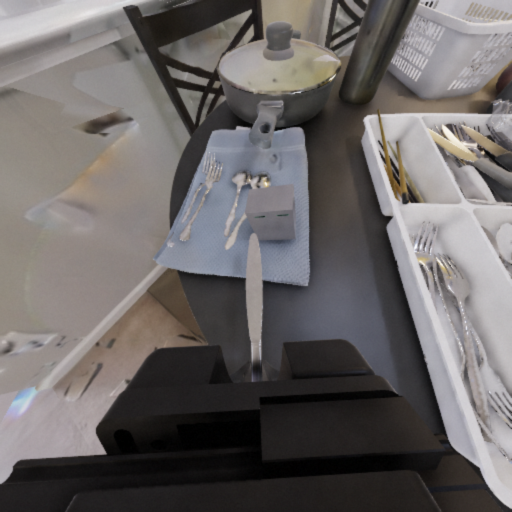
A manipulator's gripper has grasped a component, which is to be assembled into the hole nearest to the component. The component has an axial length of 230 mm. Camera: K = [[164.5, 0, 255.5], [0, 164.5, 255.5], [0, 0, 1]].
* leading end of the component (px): (253,233)
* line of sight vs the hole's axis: 52 degrees
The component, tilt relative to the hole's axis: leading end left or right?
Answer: left
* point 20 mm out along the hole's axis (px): (257,231)
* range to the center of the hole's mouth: 20.2 cm
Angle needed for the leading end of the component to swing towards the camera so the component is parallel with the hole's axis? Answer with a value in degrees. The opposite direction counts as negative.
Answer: 0
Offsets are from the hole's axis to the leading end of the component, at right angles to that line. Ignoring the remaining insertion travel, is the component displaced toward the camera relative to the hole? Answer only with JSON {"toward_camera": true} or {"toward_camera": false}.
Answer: {"toward_camera": false}
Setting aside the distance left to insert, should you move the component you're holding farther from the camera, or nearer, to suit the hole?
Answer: Nearer
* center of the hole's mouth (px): (259,216)
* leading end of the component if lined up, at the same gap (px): (257,230)
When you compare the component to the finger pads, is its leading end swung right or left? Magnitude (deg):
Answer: right, 1 degree
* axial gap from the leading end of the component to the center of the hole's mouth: 19.5 mm
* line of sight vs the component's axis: 59 degrees
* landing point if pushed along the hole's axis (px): (255,219)
